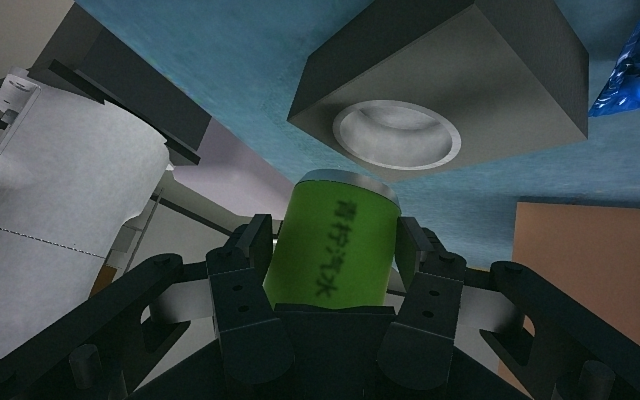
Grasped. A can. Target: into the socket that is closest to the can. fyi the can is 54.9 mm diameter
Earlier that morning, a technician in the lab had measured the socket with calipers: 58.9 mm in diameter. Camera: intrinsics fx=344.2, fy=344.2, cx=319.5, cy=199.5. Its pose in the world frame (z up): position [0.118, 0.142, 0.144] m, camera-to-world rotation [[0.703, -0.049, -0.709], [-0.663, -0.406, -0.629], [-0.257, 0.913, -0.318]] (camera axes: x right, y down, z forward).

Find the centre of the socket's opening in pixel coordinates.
x=393, y=140
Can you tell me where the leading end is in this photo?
x=349, y=190
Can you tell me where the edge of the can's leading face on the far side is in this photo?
x=348, y=204
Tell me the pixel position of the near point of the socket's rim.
x=404, y=107
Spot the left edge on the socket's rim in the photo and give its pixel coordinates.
x=339, y=129
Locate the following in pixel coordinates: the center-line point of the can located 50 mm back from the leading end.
x=324, y=288
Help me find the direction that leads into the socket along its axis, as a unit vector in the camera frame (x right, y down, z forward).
[0.26, -0.91, 0.32]
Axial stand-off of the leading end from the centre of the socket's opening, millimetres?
33.5 mm
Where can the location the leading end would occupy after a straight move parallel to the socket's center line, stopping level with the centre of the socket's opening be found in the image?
x=364, y=133
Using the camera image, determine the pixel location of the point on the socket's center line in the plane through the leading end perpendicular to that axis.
x=380, y=197
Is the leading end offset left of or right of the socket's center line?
Left
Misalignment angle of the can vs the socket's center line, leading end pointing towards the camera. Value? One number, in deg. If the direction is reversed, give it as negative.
2
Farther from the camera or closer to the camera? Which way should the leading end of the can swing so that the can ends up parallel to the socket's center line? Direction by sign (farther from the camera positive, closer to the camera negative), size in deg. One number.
2
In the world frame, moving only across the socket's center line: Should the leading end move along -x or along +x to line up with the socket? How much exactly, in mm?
+x, 11.6 mm
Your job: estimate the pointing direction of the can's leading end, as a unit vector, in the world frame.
[0.03, 0.02, -1.00]
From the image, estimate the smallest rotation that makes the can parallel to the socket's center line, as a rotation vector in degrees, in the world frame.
[-1, 2, 0]
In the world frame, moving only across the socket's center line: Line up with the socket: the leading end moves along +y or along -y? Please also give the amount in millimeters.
-y, 10.9 mm
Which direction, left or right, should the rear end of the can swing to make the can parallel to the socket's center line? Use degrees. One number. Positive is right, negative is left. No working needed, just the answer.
0
